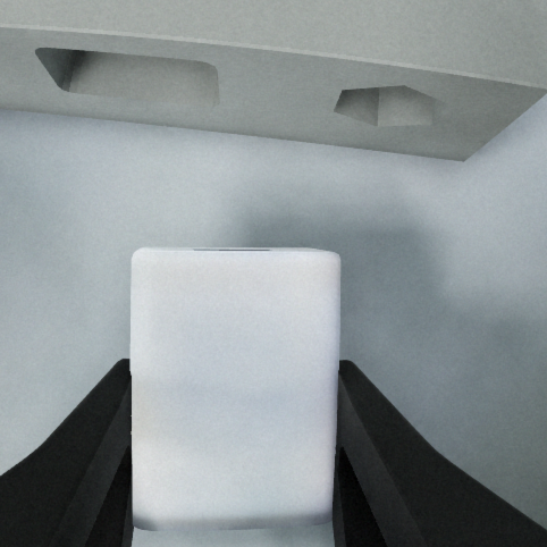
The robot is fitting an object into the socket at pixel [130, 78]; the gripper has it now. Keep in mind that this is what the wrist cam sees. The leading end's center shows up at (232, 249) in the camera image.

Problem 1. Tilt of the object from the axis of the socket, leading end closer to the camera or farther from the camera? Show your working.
If it were straight, the object would be seen about 83° from end-on
It's seen about 92° from end-on
Its tail end leans 92 - 83 = 9° farther from the camera, so its leading end points closer to the camera
Final answer: Closer
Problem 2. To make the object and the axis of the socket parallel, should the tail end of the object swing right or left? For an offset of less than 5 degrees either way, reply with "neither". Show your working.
Leading end at (232, 249)
30 mm back along its center line: (230, 421)
If it were straight, that would be at (209, 426)
The difference has a component of 22.8 px right
At about 5.87 px/mm, that's 22.8 / 5.87 = 3.9 mm
Its tail end leans asin(3.9 / 30) = 7° that way, so its leading end points left
Final answer: Left
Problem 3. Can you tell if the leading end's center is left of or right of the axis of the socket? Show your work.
Leading end at (232, 249), socket at (130, 78)
Gap along the axis ≈ 32.2 mm
Pushed straight in, it lands at (254, 73)
Its miss has a component of 121.4 px right
Scale that way ≈ 5.29 px/mm
Offset = 121.4 / 5.29 = 22.9 mm
Final answer: Right
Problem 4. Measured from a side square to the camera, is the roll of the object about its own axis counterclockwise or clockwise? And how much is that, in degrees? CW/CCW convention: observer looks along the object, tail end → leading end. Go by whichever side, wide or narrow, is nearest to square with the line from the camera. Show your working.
Across its leading end, its midline runs from (134, 248) to (328, 249)
Square to the camera, that would run from (135, 248) to (330, 250)
So it's rolled about 6° clockwise
Final answer: 6 degrees clockwise
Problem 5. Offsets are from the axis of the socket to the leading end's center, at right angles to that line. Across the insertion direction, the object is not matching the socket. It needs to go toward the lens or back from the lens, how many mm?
Back from the lens, 12.1 mm.
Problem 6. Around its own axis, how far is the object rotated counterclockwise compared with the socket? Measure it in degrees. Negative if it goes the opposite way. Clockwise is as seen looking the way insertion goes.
-7
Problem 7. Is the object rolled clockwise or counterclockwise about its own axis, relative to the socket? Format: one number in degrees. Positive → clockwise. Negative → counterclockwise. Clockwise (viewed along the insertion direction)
7
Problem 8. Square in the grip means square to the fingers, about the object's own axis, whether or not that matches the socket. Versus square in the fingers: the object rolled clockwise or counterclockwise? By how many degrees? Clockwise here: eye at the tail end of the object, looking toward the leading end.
6 degrees clockwise
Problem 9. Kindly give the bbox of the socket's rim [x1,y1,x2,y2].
[30, 46, 220, 108]
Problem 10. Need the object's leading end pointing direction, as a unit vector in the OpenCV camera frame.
[0.01, -1.00, 0.08]
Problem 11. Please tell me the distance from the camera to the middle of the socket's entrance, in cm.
13.0 cm
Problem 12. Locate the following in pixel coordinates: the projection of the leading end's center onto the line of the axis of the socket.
(103, 239)
